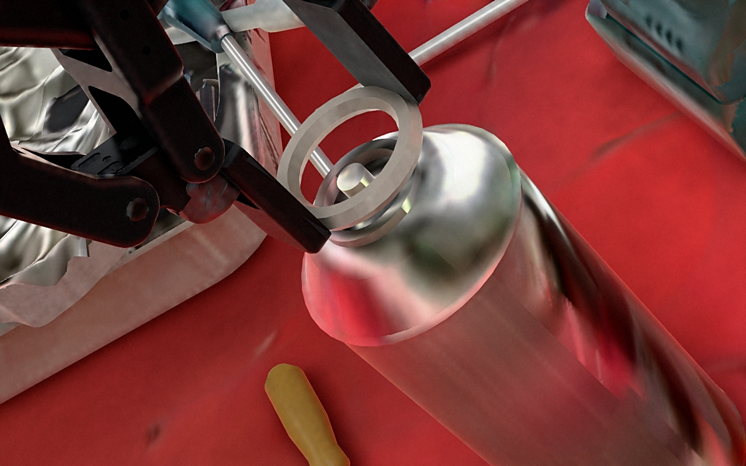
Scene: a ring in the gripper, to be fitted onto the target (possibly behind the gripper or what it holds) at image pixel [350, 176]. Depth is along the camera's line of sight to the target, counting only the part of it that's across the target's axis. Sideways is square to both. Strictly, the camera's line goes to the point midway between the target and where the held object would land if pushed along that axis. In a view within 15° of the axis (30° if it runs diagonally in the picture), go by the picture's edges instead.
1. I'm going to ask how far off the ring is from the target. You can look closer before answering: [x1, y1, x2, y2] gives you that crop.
[280, 70, 490, 280]
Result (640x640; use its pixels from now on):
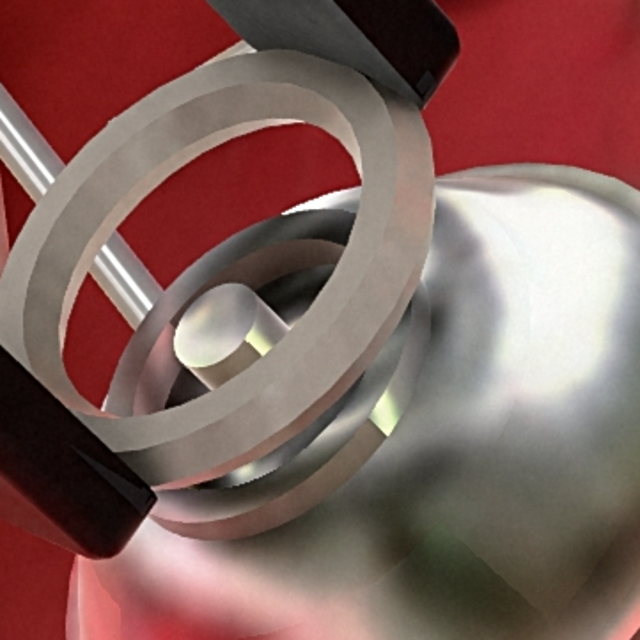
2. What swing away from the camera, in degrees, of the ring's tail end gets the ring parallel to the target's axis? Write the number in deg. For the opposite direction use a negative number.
0
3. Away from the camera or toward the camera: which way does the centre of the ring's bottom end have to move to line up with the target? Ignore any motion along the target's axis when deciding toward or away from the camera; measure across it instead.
Away
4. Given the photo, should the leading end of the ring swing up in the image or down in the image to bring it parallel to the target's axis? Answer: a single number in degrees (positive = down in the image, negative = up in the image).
-1
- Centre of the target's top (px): [215, 324]
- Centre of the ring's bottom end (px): [228, 286]
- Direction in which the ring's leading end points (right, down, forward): [0.54, 0.53, 0.66]
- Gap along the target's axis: 3.8 mm
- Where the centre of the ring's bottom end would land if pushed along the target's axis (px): [255, 313]
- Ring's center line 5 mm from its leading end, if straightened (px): [192, 251]
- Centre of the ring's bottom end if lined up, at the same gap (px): [188, 298]
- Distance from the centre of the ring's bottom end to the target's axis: 3.9 mm
